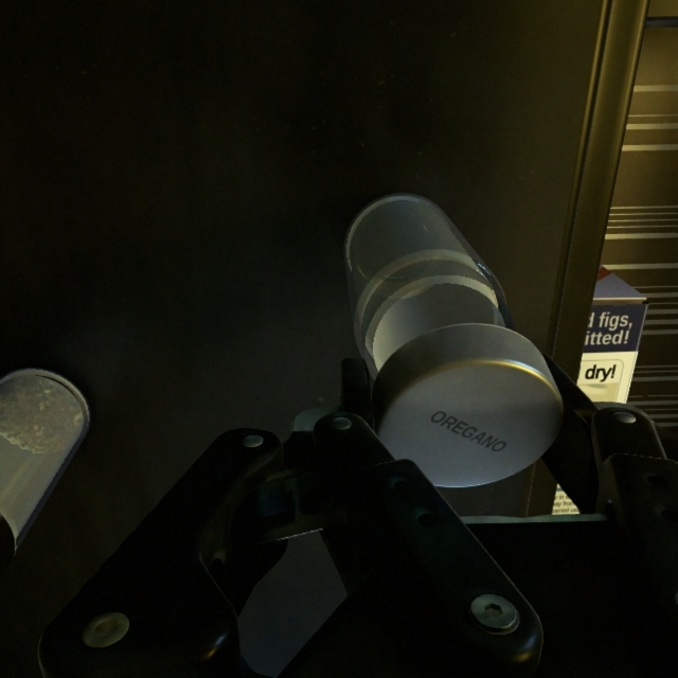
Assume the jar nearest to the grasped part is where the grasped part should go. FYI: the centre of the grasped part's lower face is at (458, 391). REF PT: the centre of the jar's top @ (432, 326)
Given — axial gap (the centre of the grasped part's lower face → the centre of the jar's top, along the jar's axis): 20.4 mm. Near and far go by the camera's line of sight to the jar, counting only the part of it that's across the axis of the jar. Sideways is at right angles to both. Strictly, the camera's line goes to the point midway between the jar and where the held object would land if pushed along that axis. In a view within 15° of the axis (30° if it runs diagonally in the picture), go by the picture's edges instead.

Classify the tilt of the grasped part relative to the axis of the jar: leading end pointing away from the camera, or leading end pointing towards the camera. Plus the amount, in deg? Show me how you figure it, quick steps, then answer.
Leading end at (458, 391)
10 mm back along its center line: (466, 420)
If it were straight, that would be at (467, 413)
The difference has a component of 6.6 px away from the camera
At about 3.39 px/mm, that's 6.6 / 3.39 = 1.9 mm
Its tail end leans asin(1.9 / 10) = 11° that way, so its leading end points towards the camera
So: 11 degrees towards

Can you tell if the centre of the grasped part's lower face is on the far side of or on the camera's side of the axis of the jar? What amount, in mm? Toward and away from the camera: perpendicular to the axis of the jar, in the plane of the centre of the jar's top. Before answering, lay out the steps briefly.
Leading end at (458, 391), jar at (432, 326)
Gap along the axis ≈ 20.4 mm
Pushed straight on, it lands at (443, 354)
Its miss has a component of 29.7 px away from the camera
Scale that way ≈ 3.09 px/mm
Offset = 29.7 / 3.09 = 9.6 mm
So: 9.6 mm to the far side

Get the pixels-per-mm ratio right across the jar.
3.6

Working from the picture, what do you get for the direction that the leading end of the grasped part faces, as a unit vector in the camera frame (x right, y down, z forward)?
[-0.02, -0.63, 0.78]
